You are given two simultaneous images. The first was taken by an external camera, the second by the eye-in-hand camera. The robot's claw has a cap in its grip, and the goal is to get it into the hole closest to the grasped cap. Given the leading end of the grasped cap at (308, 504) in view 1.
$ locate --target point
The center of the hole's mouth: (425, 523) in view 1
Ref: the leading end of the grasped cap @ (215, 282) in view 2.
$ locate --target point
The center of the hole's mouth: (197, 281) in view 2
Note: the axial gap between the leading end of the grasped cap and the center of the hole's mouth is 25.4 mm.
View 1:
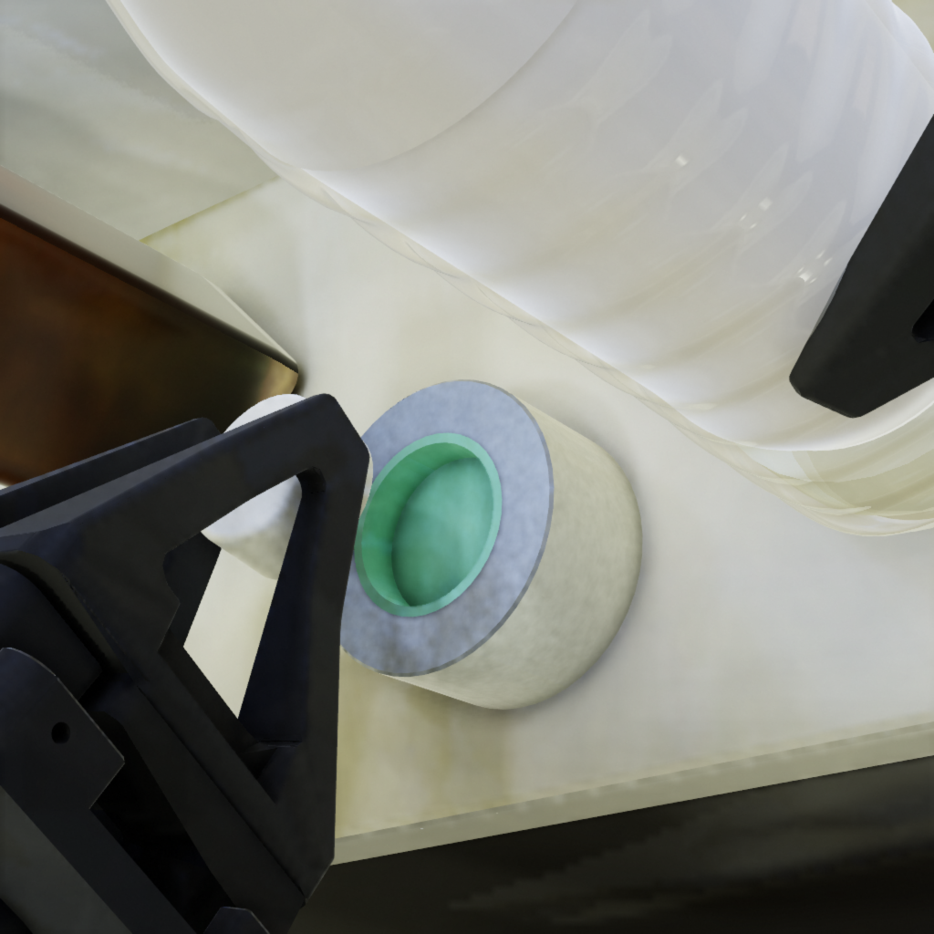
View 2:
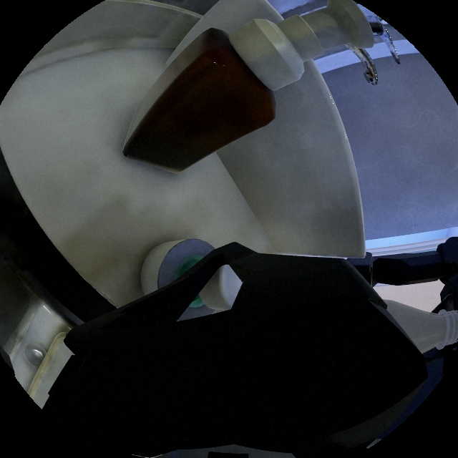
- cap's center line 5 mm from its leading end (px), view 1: (290, 491)
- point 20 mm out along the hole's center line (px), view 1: (355, 491)
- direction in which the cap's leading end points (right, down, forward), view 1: [0.60, 0.49, 0.63]
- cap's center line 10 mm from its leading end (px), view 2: (230, 281)
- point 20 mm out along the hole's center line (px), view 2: (217, 284)
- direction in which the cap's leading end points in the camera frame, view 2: [-0.82, 0.23, 0.52]
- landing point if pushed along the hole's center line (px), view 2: (189, 278)
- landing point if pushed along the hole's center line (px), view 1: (400, 544)
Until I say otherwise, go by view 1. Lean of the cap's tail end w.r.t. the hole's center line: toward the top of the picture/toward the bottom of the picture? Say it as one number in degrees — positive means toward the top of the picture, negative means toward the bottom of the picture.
10
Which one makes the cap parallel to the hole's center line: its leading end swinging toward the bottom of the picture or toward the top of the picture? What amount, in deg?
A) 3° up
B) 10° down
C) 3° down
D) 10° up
D
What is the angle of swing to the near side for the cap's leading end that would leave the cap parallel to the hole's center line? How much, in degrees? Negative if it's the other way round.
-5
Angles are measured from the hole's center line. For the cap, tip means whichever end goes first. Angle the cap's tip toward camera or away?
away
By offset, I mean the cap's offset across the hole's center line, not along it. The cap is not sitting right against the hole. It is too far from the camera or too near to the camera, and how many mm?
Too far from the camera, by 3.9 mm.
